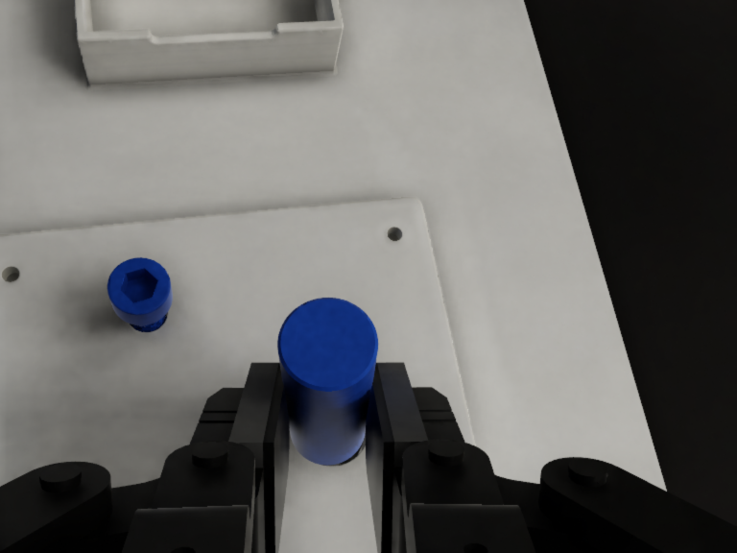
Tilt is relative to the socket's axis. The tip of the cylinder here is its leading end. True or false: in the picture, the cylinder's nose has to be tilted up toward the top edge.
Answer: True
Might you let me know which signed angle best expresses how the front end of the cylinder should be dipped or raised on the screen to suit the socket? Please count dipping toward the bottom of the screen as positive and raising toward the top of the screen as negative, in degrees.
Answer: -5°
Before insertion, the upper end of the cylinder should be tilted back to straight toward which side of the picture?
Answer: Right
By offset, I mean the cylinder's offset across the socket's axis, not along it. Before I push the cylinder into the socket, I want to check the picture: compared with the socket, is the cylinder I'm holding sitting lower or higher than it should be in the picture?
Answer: lower
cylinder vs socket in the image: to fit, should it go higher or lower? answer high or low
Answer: high
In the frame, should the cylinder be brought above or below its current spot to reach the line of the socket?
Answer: Above
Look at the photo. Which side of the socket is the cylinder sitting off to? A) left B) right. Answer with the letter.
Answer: A
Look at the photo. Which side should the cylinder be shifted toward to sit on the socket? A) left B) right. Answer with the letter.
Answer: B
